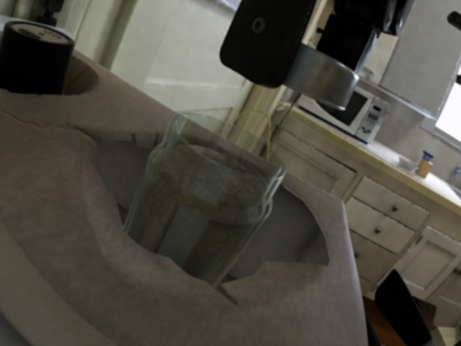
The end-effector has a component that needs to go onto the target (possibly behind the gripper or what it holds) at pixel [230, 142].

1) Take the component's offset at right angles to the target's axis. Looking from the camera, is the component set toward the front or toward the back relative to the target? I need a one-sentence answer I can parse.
It is set toward the back.
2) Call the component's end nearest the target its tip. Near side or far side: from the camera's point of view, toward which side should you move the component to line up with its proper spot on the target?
Near side
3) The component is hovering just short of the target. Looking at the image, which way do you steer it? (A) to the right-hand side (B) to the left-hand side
B
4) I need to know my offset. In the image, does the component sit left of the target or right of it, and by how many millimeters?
Right of it, 9 mm
